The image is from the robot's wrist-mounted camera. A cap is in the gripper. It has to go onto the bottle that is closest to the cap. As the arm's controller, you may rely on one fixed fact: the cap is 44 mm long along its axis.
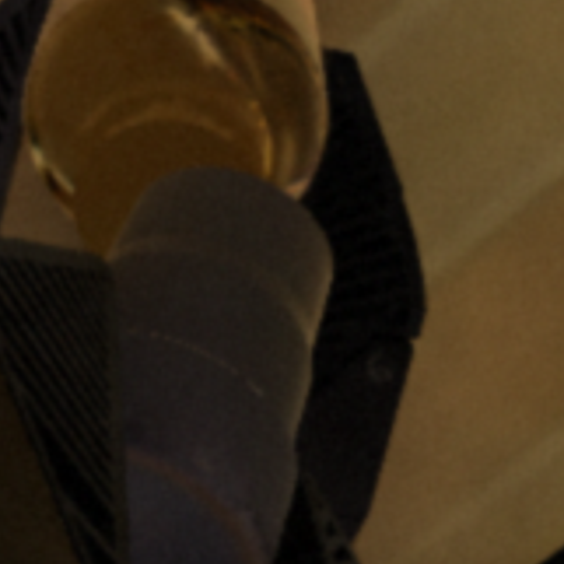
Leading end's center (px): (230, 248)
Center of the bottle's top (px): (169, 206)
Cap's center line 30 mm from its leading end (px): (153, 430)
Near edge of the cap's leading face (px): (228, 166)
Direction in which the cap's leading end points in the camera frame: [0.24, -0.59, 0.77]
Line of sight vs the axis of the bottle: 27.0°
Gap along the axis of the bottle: 10 mm
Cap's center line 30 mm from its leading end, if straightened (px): (229, 382)
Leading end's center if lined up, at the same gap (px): (166, 242)
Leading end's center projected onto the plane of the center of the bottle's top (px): (231, 212)
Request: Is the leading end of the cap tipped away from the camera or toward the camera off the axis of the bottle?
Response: Toward
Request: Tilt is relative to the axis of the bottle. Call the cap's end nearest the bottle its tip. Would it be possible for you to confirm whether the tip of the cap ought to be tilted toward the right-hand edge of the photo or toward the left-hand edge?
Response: It ought to be tilted toward the left-hand edge.
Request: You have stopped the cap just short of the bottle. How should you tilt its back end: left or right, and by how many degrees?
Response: Right, 15.5°
